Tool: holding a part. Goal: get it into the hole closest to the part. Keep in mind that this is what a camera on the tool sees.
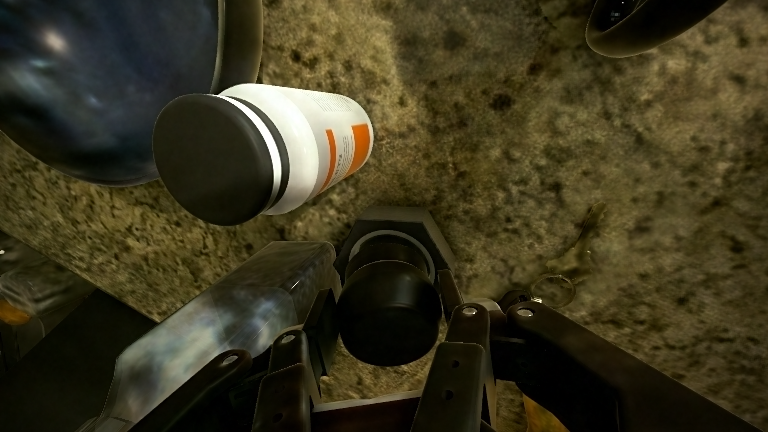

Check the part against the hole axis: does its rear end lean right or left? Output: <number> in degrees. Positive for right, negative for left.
18
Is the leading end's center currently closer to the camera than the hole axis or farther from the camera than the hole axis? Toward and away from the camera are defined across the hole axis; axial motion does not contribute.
Closer
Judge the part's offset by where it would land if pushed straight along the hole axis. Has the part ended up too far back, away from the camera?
No
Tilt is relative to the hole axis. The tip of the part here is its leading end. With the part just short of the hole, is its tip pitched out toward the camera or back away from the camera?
Out toward the camera
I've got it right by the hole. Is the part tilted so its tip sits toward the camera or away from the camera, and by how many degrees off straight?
Tip toward the camera, 4°
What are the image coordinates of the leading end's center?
(386, 276)
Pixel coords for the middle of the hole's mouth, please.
(390, 270)
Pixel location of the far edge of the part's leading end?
(373, 304)
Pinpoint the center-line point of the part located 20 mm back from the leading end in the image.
(388, 302)
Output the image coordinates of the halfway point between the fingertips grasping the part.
(386, 293)
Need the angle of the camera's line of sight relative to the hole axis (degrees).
33
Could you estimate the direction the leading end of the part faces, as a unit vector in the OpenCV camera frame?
[-0.04, -0.50, 0.86]
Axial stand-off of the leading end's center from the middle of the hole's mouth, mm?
11.8 mm
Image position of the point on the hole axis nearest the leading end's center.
(386, 280)
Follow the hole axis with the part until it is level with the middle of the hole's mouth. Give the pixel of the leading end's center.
(390, 265)
